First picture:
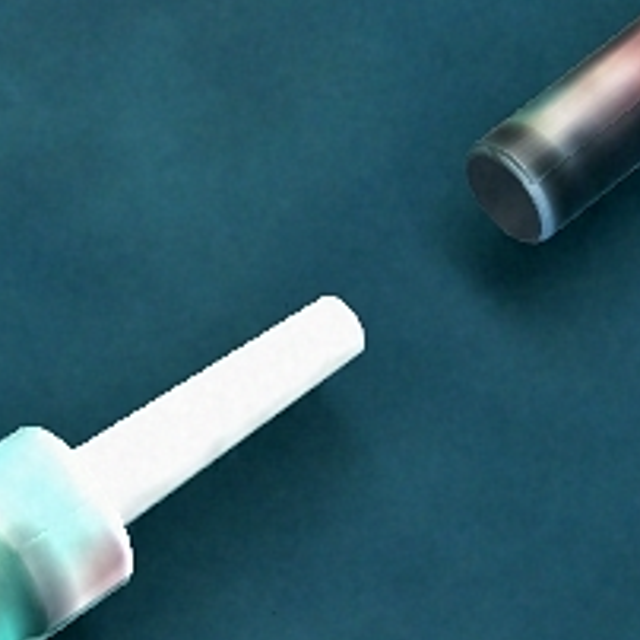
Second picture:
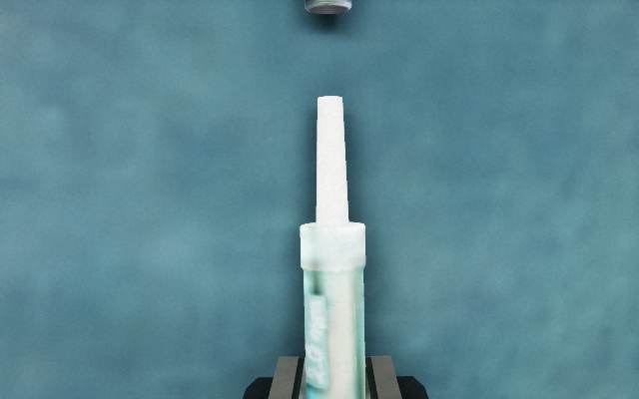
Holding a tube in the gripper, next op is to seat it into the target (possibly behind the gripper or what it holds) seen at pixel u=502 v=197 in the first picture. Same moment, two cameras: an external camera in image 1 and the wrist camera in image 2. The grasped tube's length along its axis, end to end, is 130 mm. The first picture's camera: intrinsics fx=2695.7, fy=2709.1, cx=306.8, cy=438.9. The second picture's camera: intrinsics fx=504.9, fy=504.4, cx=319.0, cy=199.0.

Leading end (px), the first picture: x=342, y=324
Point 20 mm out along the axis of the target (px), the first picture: x=344, y=322
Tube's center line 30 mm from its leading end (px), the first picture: x=82, y=499
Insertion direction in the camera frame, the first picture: [0.74, -0.59, 0.33]
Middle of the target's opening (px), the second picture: x=328, y=9
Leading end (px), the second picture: x=329, y=97
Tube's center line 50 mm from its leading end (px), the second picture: x=333, y=302
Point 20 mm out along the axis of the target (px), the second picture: x=328, y=96
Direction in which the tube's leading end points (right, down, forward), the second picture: [-0.02, -1.00, -0.05]
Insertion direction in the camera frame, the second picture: [-0.01, -0.99, -0.16]
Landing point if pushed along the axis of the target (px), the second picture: x=329, y=9
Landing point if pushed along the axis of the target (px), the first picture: x=504, y=197

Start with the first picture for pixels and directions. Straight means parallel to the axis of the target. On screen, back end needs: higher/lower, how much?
Lower, 4°

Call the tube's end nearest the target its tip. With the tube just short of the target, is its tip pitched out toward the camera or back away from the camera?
Back away from the camera
